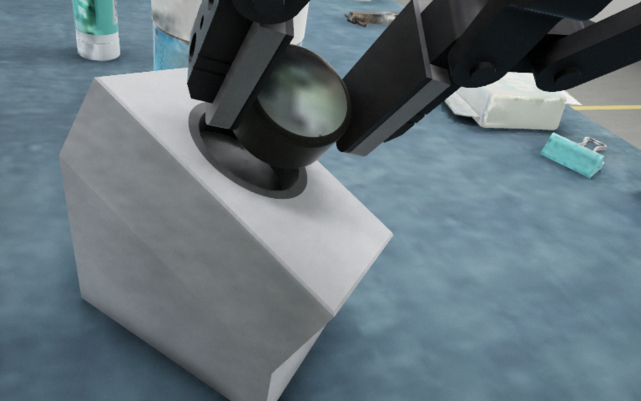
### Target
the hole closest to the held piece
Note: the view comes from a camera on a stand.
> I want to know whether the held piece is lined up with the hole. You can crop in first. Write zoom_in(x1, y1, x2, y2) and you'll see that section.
zoom_in(150, 30, 370, 250)
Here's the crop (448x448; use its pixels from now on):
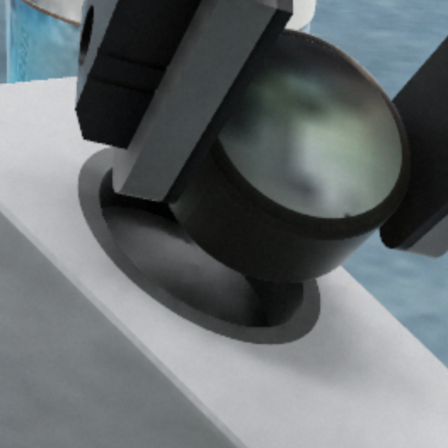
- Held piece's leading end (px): (264, 183)
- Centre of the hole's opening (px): (206, 240)
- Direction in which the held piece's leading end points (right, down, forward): [-0.48, 0.35, 0.81]
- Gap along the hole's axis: 8.8 mm
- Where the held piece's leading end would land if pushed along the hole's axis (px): (229, 231)
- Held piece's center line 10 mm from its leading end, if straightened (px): (306, 126)
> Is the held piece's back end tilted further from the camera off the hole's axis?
No
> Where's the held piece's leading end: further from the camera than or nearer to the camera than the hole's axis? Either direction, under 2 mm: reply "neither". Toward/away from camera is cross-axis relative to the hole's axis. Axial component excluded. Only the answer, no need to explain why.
Further
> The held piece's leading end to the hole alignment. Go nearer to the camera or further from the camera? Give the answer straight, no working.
Nearer
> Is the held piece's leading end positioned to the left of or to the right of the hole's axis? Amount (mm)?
1.7 mm right
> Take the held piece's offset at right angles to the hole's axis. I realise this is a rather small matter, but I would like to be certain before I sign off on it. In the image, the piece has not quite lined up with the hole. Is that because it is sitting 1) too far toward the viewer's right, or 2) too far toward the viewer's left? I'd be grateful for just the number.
1
